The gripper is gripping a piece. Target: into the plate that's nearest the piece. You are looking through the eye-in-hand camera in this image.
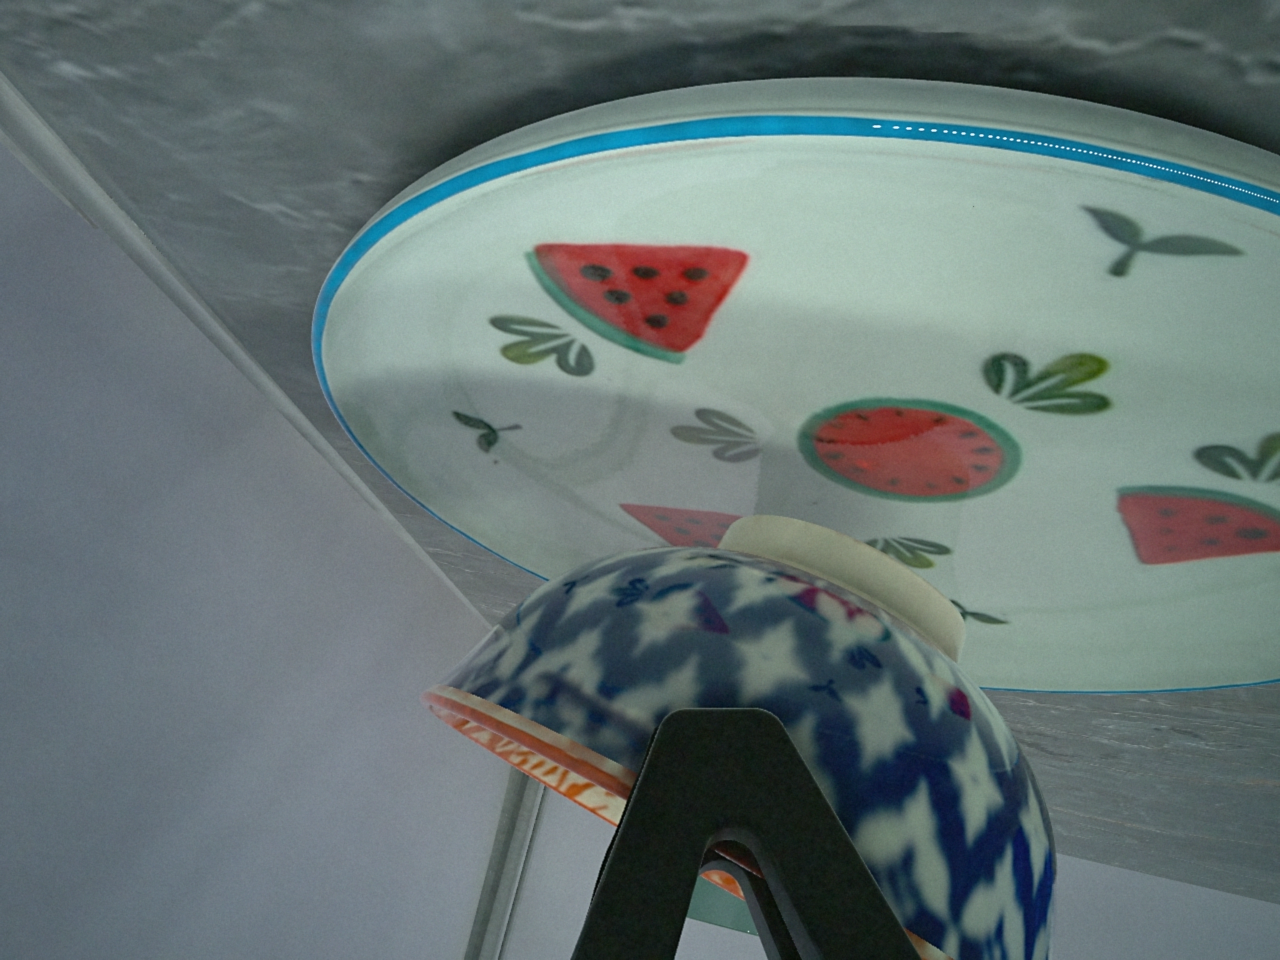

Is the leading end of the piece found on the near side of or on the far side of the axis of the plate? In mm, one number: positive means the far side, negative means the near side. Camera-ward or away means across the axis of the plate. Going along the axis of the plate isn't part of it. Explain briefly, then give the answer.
Leading end at (843, 581), plate at (853, 529)
Gap along the axis ≈ 7.4 mm
Pushed straight in, it lands at (849, 546)
Its miss has a component of 16.8 px to the far side
Scale that way ≈ 1.94 px/mm
Offset = 16.8 / 1.94 = 8.7 mm
Final answer: +8.7
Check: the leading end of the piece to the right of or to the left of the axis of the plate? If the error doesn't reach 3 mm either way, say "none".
none
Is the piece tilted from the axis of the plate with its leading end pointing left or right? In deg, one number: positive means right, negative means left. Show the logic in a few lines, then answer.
Leading end at (843, 581)
50 mm back along its center line: (730, 820)
If it were straight, that would be at (801, 847)
The difference has a component of 73.8 px left
At about 5.78 px/mm, that's 73.8 / 5.78 = 12.8 mm
Its rear end leans asin(12.8 / 50) = 15° that way, so its leading end points right
Final answer: +15
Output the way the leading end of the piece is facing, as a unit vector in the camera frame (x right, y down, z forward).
[0.47, -0.82, 0.33]
